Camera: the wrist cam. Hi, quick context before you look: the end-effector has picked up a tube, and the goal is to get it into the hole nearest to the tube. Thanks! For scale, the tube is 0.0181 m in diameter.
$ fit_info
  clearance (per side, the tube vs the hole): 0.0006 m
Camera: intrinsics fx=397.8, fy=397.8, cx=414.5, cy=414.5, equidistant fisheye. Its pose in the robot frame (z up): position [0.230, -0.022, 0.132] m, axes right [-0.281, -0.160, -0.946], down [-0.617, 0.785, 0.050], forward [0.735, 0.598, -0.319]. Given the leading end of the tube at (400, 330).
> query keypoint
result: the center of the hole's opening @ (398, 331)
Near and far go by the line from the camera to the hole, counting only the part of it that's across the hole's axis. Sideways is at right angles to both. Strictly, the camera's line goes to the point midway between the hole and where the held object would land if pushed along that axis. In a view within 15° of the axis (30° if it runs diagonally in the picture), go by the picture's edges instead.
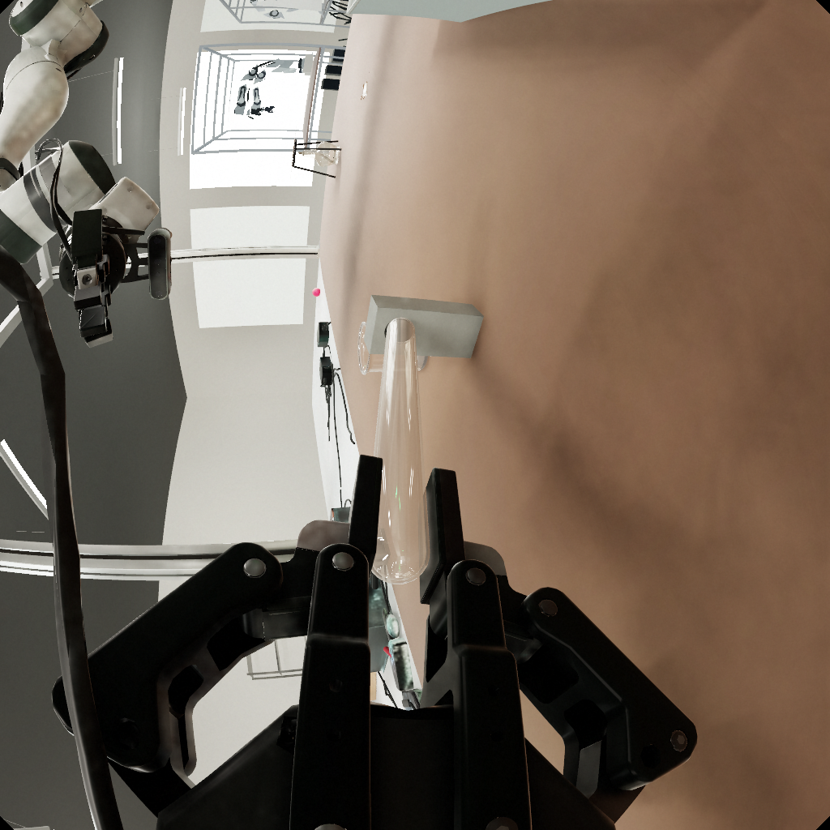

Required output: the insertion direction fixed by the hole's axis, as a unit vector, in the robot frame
[1.00, 0.00, 0.00]

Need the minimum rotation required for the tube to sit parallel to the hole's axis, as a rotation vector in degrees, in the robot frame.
[0, -16, -5]

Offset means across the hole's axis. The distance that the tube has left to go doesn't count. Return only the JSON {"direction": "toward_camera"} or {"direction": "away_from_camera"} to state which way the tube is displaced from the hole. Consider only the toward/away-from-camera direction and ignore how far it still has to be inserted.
{"direction": "toward_camera"}

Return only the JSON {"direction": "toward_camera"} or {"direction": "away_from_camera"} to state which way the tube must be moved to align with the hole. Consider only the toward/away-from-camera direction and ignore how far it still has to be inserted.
{"direction": "away_from_camera"}

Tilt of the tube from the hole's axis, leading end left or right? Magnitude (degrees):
10° right

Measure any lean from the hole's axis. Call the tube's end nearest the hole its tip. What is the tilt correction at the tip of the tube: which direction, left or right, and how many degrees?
Left, 10°

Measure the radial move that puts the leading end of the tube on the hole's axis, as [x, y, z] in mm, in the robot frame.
[0.0, 2.0, 0.3]

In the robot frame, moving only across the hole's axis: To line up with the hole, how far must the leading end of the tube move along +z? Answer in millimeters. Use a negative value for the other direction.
0.3

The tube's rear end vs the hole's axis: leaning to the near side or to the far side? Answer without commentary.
Near side
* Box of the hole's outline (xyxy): [384, 318, 413, 344]
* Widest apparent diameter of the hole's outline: 30 px
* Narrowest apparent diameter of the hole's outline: 25 px
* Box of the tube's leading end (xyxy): [386, 317, 415, 343]
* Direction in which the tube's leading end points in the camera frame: [-0.02, -0.54, 0.84]
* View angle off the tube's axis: 20°
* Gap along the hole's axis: 2.7 mm
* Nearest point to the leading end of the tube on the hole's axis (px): (400, 333)
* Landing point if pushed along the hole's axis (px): (399, 328)
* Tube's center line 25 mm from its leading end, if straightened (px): (411, 349)
